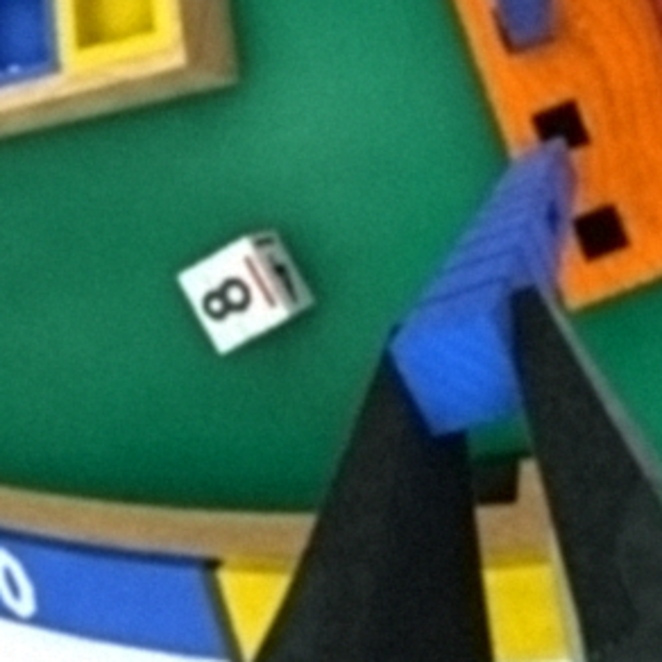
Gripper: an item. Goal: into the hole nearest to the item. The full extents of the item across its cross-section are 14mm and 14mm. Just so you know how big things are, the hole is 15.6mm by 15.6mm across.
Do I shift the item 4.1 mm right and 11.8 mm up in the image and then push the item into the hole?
No. Tilt the item's back end 5° right and 11° up in the image, pivoting on its bottom. Then make that move, and push it straight in.
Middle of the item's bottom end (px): [549, 165]
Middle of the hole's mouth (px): [561, 128]
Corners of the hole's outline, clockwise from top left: [528, 113], [576, 96], [594, 143], [546, 161]
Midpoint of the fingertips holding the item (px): [470, 308]
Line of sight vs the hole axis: 3°
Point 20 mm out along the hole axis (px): [563, 126]
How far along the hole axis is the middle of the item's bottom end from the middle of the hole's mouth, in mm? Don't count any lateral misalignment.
Can't tell exactly when looking along the axis: about 3 to 29 mm. A side view would settle it.
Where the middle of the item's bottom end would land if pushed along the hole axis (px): [548, 165]
